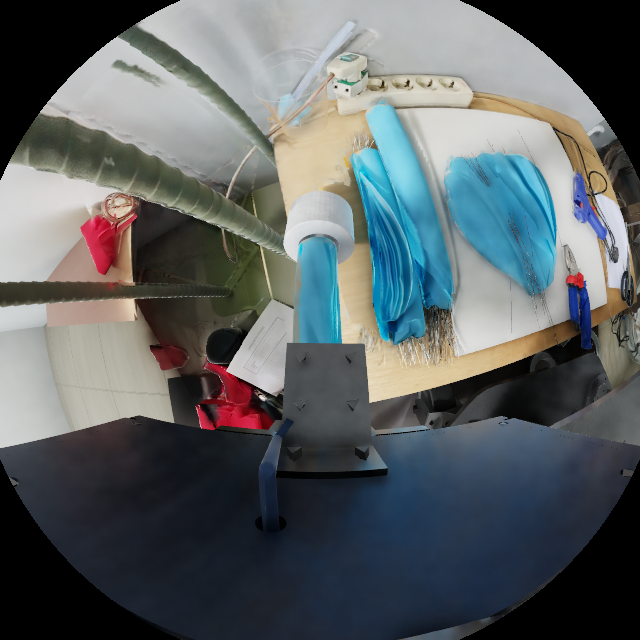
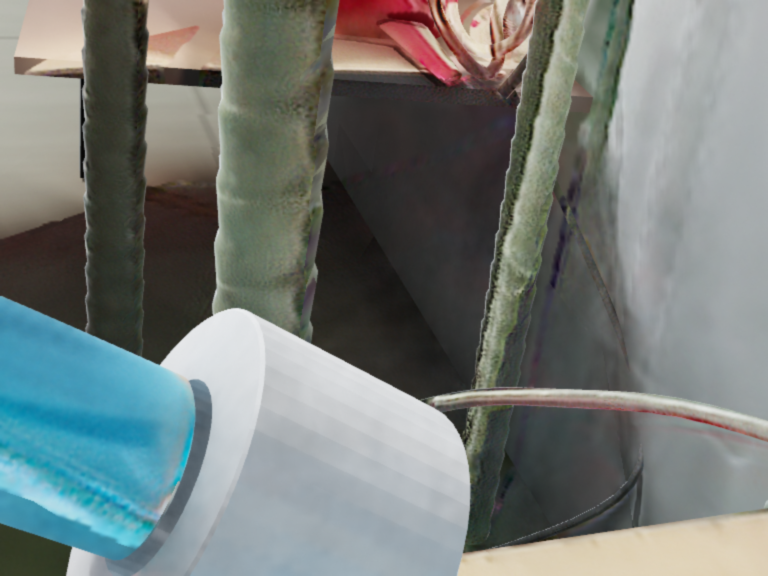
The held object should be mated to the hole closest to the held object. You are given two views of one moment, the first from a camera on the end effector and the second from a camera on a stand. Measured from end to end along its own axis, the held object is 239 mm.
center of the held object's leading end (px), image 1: (317, 247)

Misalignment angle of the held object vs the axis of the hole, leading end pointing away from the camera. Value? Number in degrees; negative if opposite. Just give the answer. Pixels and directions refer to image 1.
-1.2

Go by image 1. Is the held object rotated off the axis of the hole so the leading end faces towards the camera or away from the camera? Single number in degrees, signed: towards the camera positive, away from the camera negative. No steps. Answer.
1.2
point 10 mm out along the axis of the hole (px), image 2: (109, 455)
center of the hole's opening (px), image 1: (318, 246)
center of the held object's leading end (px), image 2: (151, 466)
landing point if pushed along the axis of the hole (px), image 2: (157, 468)

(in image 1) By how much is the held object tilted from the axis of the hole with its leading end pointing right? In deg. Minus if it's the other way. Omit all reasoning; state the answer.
-3.2
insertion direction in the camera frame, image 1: [0.04, -0.91, 0.41]
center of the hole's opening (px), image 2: (156, 475)
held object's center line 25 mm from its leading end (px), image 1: (317, 268)
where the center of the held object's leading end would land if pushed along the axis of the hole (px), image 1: (317, 246)
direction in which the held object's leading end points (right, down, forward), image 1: [-0.01, -0.92, 0.39]
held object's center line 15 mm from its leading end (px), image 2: (79, 439)
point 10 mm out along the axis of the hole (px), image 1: (318, 254)

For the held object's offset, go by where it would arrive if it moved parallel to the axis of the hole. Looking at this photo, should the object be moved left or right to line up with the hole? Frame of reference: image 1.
It should be moved right.
